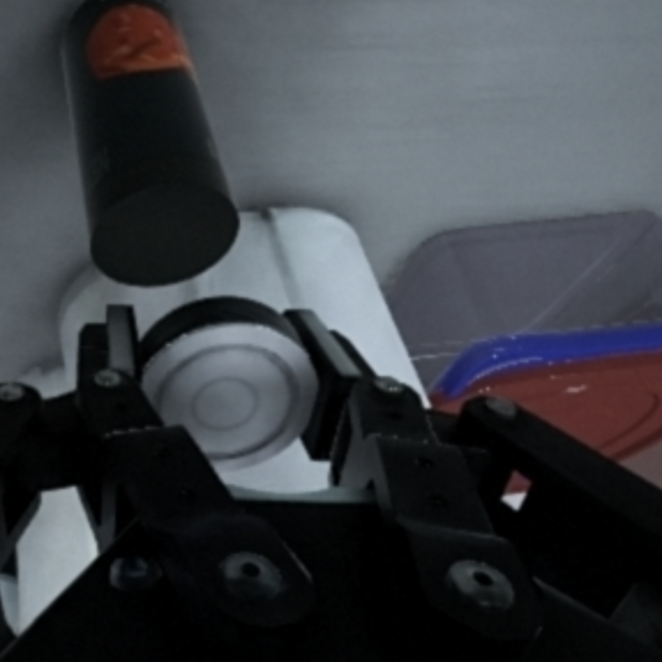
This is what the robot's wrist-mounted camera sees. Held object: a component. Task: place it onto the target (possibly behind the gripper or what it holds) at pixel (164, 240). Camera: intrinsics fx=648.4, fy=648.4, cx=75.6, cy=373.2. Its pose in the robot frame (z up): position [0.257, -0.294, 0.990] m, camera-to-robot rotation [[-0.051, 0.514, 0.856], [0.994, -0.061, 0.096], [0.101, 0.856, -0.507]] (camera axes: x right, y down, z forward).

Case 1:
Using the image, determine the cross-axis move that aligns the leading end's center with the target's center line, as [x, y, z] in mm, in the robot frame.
[-0.1, -5.0, 0.0]
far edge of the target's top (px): (175, 284)

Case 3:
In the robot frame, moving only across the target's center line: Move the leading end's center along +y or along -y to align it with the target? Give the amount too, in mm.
-y, 5 mm
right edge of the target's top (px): (240, 219)
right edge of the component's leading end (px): (302, 351)

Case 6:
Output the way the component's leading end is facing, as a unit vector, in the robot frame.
[0.41, 0.12, -0.90]
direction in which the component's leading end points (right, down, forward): [0.01, -0.57, 0.82]

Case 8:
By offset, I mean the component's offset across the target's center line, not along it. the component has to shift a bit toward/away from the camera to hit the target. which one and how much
toward, 2 mm

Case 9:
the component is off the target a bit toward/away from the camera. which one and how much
away, 2 mm
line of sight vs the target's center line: 49 deg
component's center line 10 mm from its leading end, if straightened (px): (224, 409)

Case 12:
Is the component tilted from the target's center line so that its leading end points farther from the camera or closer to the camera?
farther

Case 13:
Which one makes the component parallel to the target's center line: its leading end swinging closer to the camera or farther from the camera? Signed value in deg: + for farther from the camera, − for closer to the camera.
-26
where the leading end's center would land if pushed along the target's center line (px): (182, 239)
